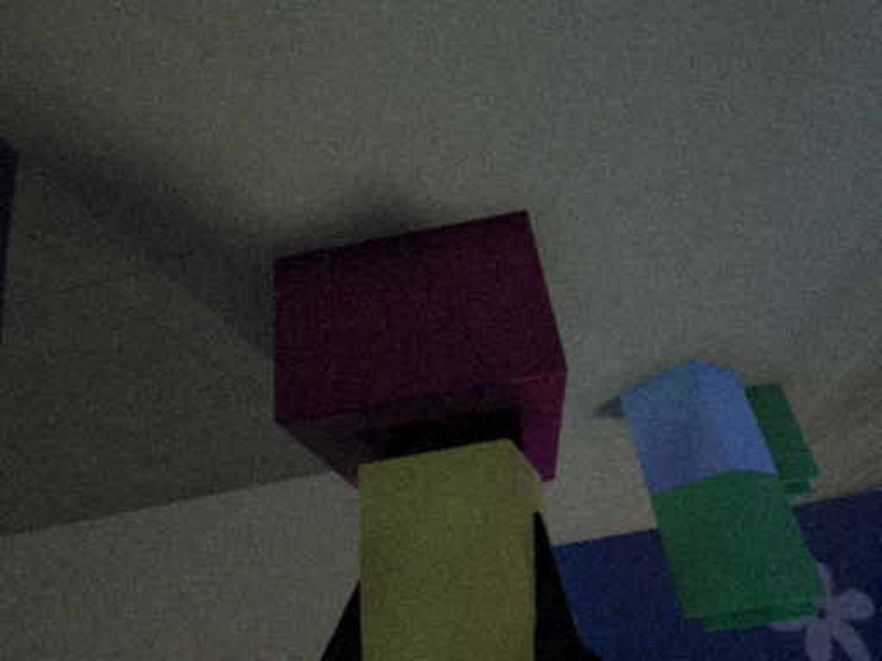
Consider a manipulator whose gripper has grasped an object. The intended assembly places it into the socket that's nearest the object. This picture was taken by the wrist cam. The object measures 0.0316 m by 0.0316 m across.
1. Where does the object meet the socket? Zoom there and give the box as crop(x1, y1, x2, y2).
crop(150, 201, 610, 661)
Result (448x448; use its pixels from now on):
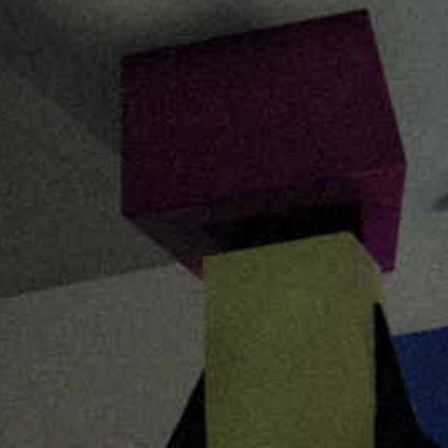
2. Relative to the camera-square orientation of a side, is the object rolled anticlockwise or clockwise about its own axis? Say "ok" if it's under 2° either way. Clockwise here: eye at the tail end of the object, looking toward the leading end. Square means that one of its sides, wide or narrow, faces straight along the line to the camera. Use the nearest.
Anticlockwise
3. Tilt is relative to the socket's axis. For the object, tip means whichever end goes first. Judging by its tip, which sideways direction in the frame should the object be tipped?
Left
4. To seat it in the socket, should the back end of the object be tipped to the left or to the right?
right
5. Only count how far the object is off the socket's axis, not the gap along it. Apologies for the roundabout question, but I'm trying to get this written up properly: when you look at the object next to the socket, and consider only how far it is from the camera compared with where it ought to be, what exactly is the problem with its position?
It's too far from the camera
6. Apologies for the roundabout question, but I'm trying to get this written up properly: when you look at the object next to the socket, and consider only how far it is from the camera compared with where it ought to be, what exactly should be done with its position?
Move it closer to the camera
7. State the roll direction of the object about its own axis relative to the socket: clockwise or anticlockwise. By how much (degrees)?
11° anticlockwise
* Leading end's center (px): [298, 261]
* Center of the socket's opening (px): [290, 235]
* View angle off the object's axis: 75°
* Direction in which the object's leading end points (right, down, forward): [-0.08, -0.88, 0.48]
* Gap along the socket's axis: 5.5 mm
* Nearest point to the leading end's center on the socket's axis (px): [294, 259]
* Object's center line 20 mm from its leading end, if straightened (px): [311, 356]
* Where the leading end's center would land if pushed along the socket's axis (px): [294, 238]
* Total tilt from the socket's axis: 3°
